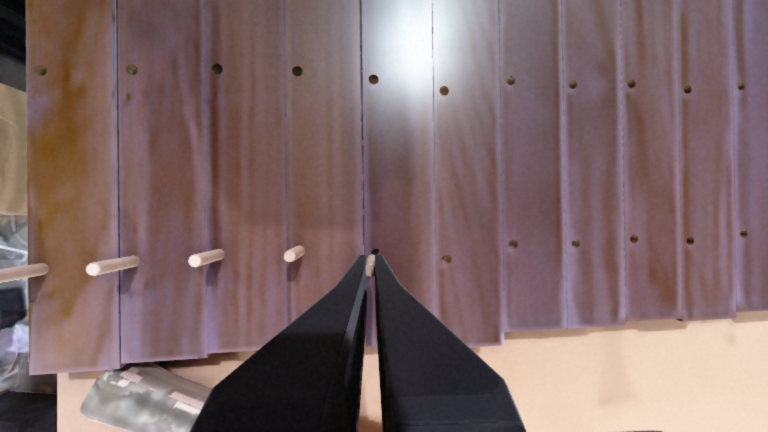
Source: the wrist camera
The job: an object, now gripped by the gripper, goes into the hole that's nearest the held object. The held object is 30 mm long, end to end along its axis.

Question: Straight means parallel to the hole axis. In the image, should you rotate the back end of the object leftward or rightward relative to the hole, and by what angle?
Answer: Rightward, 4°

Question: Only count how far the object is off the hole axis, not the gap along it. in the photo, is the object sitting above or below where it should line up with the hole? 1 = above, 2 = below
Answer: 2

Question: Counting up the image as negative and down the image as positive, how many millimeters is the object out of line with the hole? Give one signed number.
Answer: +3 mm

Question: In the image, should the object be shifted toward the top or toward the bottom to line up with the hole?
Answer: Toward the top

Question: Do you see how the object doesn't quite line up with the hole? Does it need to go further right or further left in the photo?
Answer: It needs to go further right.

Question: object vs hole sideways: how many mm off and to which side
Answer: 2 mm, left
